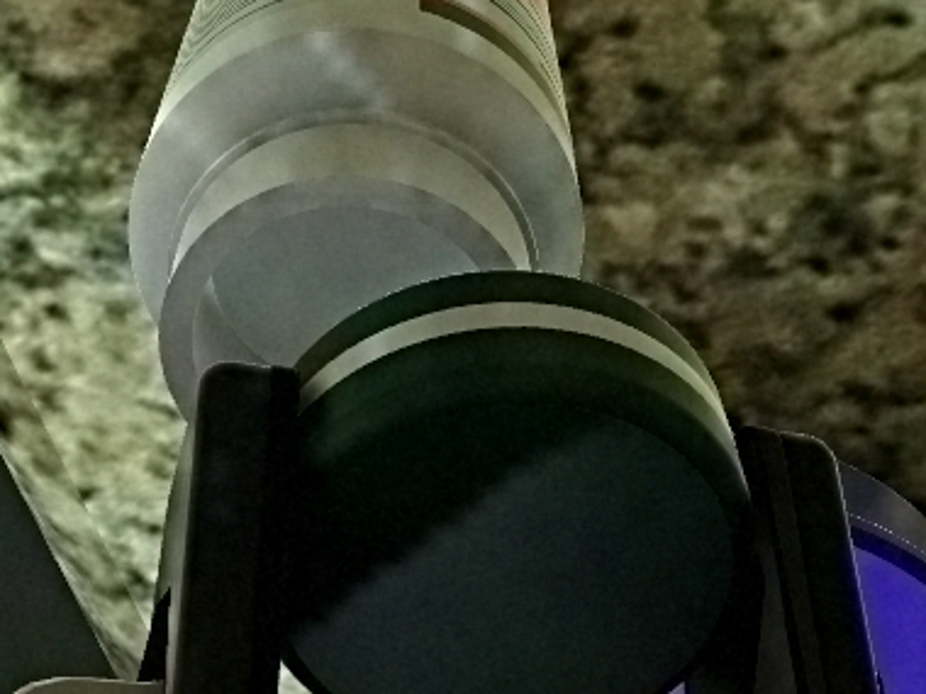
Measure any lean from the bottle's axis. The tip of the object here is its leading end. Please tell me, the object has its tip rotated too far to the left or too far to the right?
Too far to the left.
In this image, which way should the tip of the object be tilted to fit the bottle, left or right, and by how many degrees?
Right, 3 degrees
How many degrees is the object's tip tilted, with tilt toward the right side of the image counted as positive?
-3°
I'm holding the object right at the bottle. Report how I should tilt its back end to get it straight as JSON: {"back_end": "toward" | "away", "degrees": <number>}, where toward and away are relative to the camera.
{"back_end": "toward", "degrees": 6}
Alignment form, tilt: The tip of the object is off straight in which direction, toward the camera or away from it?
The tip is off straight by 6° toward the camera.
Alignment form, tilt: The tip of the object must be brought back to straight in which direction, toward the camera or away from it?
The tip must be brought back 6° away from the camera.
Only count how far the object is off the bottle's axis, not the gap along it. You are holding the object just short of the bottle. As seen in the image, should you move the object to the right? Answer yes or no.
No
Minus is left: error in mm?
13.3 mm
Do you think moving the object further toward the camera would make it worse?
Yes
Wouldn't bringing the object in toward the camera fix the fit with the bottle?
No
